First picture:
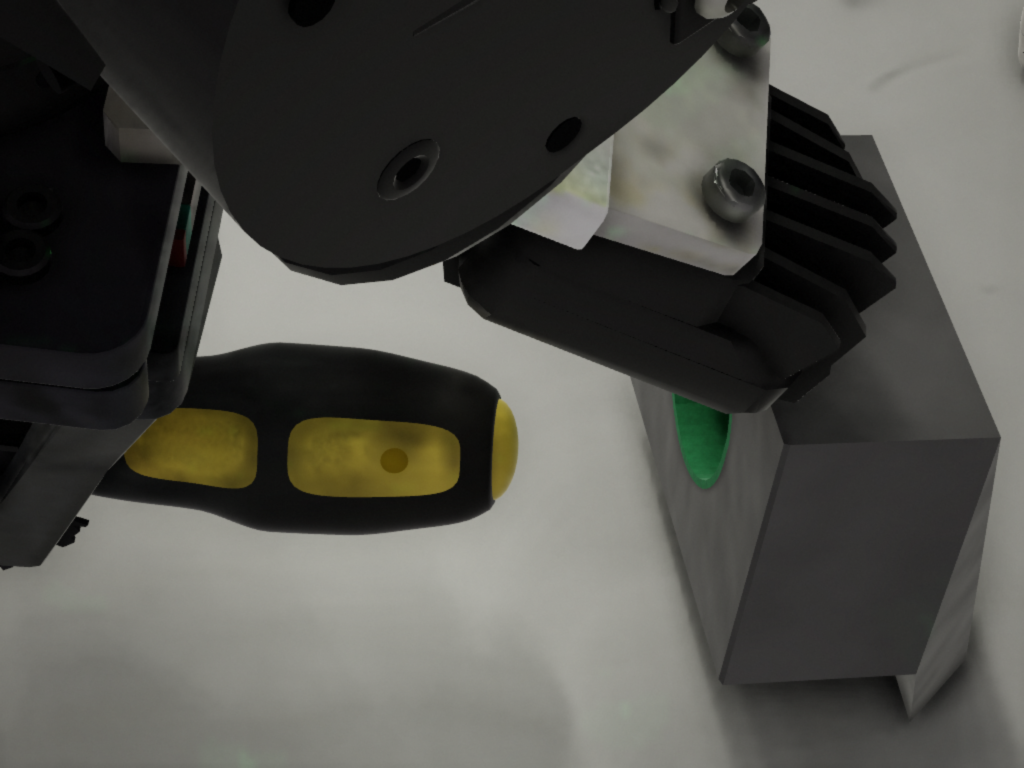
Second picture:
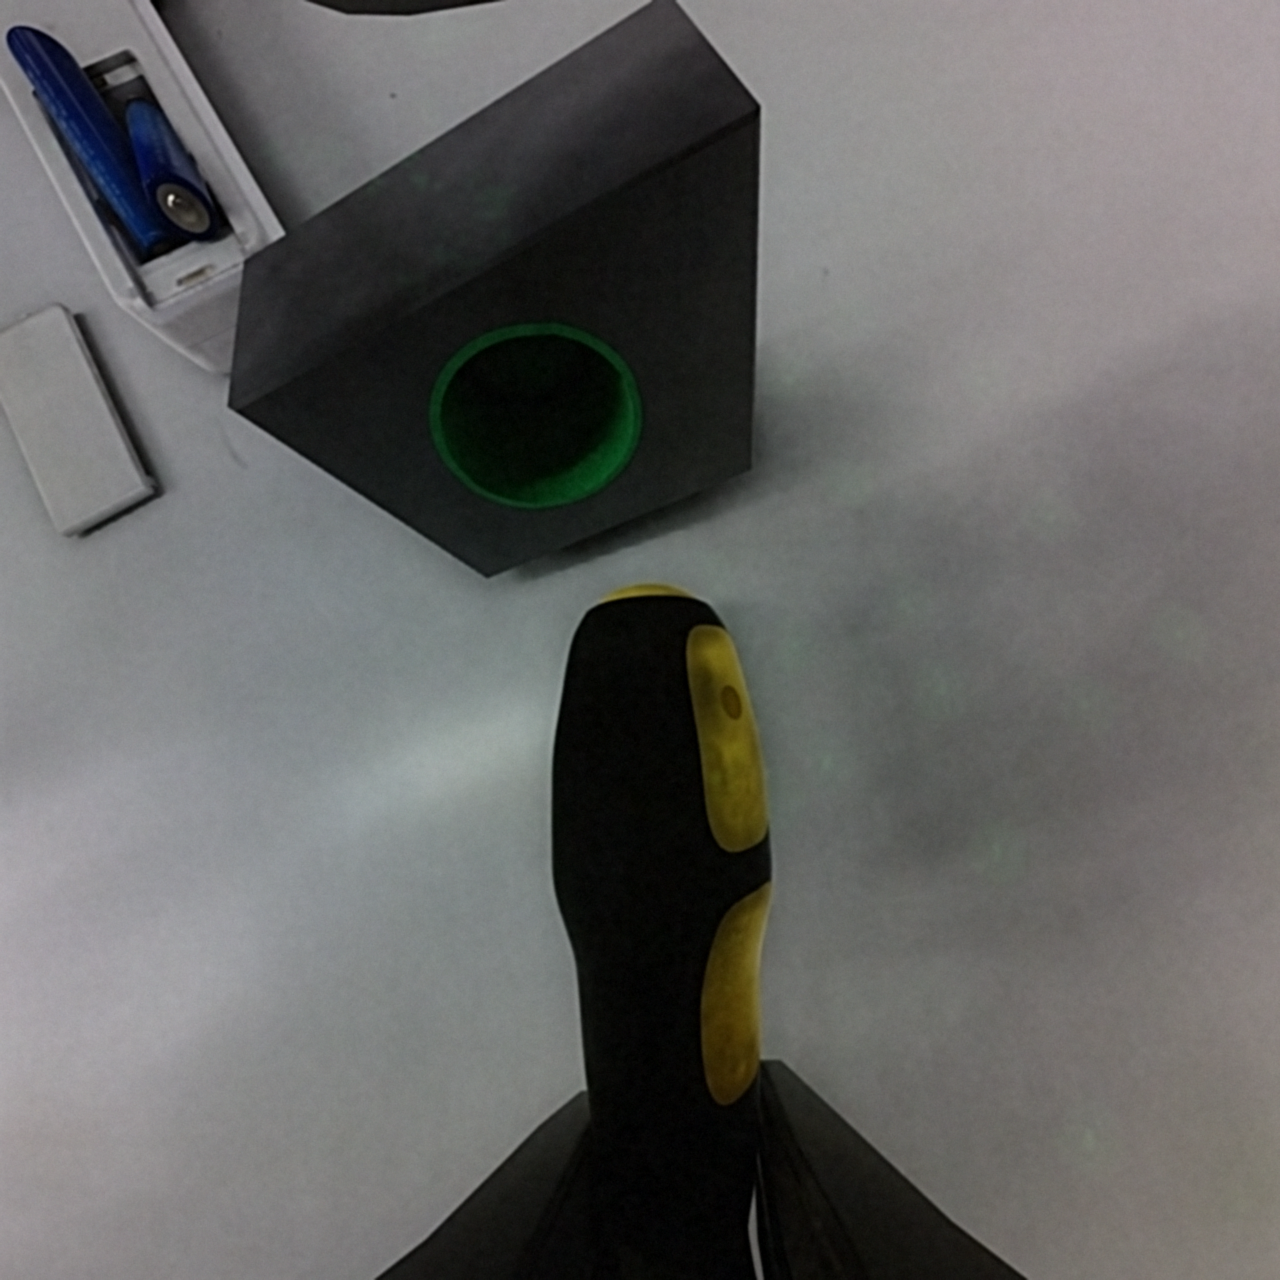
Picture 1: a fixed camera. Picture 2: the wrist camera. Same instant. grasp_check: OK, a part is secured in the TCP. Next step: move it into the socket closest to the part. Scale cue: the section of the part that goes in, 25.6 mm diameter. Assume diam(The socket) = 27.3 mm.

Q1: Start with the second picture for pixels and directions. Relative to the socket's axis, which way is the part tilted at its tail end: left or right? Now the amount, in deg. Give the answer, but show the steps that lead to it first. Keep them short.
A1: Leading end at (646, 588)
50 mm back along its center line: (669, 1010)
If it were straight, that would be at (795, 1060)
The difference has a component of 110.7 px left
At about 9.73 px/mm, that's 110.7 / 9.73 = 11.4 mm
Its tail end leans asin(11.4 / 50) = 13° that way, so its leading end points right
So: 13° left

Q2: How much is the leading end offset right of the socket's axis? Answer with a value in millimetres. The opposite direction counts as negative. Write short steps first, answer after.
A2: Leading end at (646, 588), socket at (544, 436)
Gap along the axis ≈ 26.4 mm
Pushed straight in, it lands at (600, 441)
Its miss has a component of 52.8 px right
Scale that way ≈ 6.63 px/mm
Offset = 52.8 / 6.63 = 8.0 mm
So: 8.0

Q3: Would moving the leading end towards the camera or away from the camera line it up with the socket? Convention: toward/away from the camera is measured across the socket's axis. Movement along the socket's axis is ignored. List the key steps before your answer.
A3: The second picture: leading end at (646, 588), socket at (544, 436)
The first picture: leading end at (518, 450), socket at (700, 381)
Let g be the gap along the axis, d the offset away from the second picture's camera, and s the offset to the right in the second picture
s ≈ 8.0 mm
In the second picture it looks 19.6 mm out along the axis: 0.66 g + 0.75 d - 0.07 s = 19.6
In the first picture it looks 24.9 mm out along the axis: 0.96 g + 0.23 d - 0.16 s = 24.9
Solving: g = 26.4 mm, d = 3.7 mm
So: Towards

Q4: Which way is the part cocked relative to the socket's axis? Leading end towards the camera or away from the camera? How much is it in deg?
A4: 11° towards

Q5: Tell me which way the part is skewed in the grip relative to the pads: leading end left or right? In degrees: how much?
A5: 0°
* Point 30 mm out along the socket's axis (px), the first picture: (487, 387)
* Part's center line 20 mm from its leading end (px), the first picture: (371, 442)
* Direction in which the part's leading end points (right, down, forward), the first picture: [1.00, 0.05, -0.08]
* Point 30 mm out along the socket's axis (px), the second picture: (590, 618)
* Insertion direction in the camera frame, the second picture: [-0.27, -0.91, 0.33]
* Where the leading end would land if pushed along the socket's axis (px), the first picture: (705, 443)

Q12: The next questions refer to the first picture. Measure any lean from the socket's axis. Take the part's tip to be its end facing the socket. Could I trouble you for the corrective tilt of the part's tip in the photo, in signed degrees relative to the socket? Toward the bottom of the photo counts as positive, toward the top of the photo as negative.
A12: -5°

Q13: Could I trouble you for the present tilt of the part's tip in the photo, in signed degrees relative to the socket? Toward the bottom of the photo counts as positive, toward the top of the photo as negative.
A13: +5°
